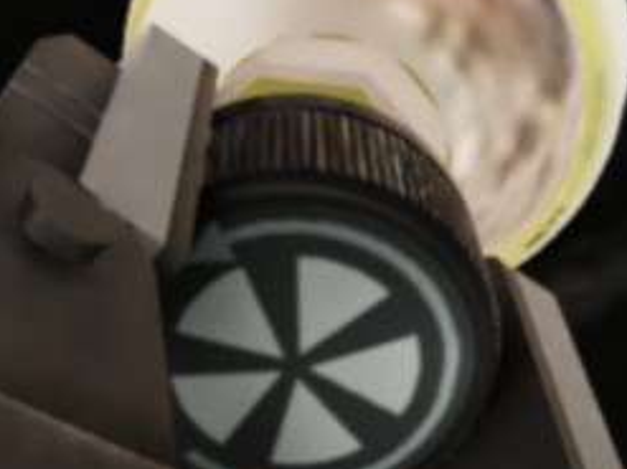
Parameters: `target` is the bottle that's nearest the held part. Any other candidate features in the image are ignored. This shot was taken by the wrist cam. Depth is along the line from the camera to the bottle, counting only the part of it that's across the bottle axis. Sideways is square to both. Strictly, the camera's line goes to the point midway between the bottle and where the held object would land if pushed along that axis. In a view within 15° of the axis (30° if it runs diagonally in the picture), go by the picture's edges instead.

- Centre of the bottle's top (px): (300, 199)
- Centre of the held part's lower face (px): (294, 263)
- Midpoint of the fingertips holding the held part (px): (289, 275)
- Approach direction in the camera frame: [0.16, -0.27, 0.95]
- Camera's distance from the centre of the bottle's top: 10.8 cm
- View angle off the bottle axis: 21 deg
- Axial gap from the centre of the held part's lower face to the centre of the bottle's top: 4.0 mm
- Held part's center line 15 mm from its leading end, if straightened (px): (258, 335)
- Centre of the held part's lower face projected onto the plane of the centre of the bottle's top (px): (301, 247)

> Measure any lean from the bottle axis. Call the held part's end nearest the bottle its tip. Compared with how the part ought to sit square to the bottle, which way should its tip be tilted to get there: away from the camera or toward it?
Away from the camera

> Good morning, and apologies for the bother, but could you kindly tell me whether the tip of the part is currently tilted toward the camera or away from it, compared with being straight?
Toward

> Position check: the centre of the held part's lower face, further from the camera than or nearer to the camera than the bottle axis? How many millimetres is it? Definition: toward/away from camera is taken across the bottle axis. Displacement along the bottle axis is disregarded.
Further, 4.1 mm

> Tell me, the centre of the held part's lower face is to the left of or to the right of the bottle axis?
Right
